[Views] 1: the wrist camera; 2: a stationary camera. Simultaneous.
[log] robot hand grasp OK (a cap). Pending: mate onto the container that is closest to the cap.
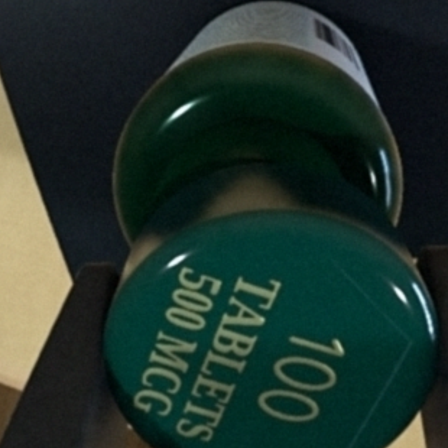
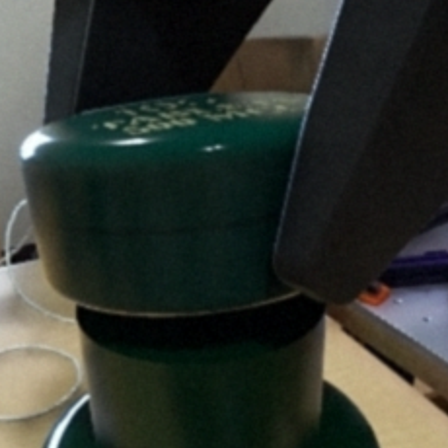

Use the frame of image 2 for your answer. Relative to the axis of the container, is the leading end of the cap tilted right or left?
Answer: Right

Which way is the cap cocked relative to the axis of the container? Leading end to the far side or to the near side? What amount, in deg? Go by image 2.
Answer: Near side, 3.0°

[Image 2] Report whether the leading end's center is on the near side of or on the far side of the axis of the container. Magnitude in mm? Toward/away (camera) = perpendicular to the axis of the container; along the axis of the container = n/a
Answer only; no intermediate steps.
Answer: Far side, 4.8 mm

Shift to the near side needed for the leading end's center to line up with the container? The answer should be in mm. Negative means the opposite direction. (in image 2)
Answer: 4.8
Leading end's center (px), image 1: (269, 297)
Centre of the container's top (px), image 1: (244, 262)
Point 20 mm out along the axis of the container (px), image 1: (231, 342)
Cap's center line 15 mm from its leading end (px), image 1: (271, 361)
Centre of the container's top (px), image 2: (200, 297)
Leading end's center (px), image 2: (198, 251)
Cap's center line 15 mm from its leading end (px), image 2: (185, 135)
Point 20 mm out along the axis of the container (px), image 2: (190, 137)
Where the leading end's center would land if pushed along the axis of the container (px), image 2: (200, 281)
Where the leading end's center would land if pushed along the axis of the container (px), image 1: (270, 283)
